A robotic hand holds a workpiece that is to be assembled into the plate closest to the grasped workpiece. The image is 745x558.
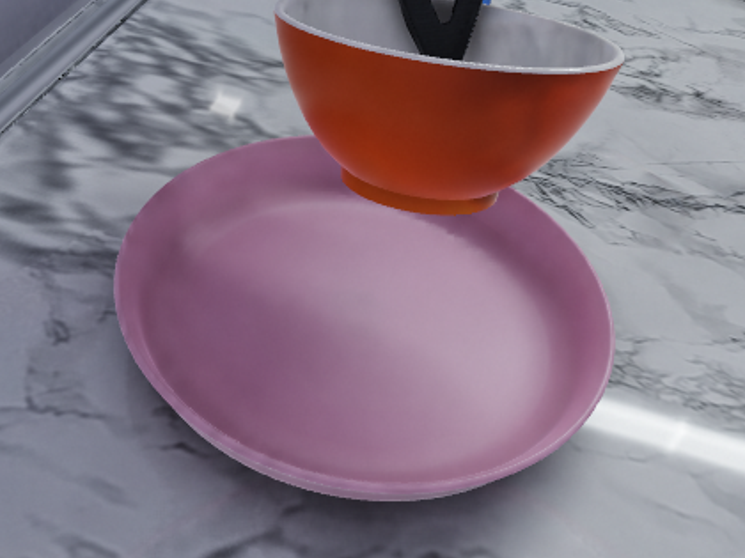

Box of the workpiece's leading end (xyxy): [340, 155, 496, 215]
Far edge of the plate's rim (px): (403, 145)
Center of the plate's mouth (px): (370, 275)

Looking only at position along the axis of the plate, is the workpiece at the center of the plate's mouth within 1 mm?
No
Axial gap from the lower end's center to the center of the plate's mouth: 0.037 m
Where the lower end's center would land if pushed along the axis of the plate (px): (399, 257)
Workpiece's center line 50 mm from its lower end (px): (443, 44)
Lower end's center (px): (418, 183)

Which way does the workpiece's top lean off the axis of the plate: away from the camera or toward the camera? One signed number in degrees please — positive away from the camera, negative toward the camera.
+14.9

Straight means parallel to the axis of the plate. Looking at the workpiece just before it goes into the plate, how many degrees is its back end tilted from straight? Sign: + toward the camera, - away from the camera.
-14.9°

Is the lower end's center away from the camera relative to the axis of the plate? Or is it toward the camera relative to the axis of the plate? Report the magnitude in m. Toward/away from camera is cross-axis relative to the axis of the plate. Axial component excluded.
Away, 0.015 m

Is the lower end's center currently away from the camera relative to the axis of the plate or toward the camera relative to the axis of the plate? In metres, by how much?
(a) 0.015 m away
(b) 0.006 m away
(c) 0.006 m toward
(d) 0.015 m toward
a
